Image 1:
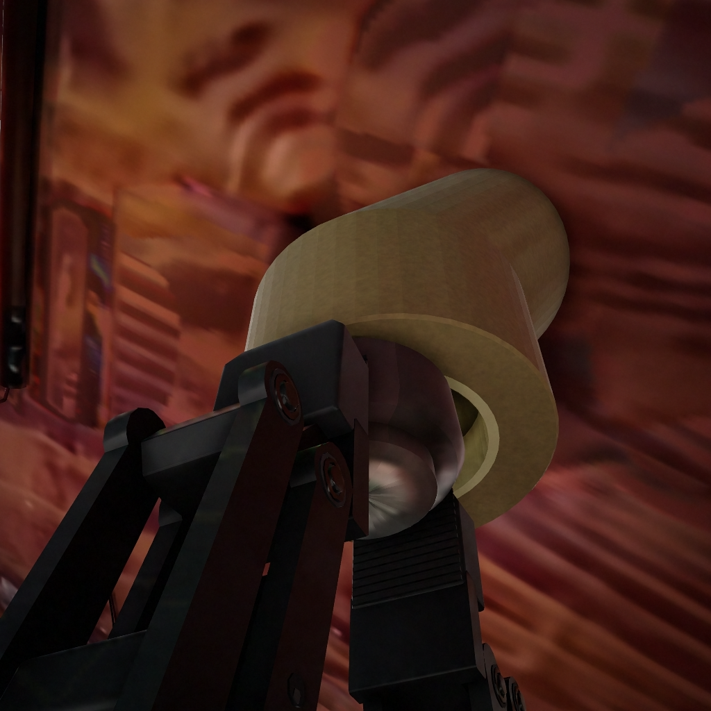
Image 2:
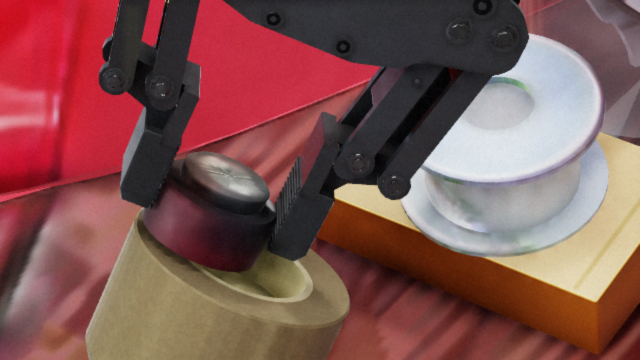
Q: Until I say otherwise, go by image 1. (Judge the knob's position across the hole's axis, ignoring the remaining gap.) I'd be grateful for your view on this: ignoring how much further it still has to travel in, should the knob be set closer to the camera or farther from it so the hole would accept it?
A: farther

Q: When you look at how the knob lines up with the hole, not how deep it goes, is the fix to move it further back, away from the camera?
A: Yes

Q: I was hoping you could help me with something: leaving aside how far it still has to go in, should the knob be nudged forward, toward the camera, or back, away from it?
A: back

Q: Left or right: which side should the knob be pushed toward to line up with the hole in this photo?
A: right

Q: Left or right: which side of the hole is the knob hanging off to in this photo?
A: left

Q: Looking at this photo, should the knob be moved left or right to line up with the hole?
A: It should be moved right.
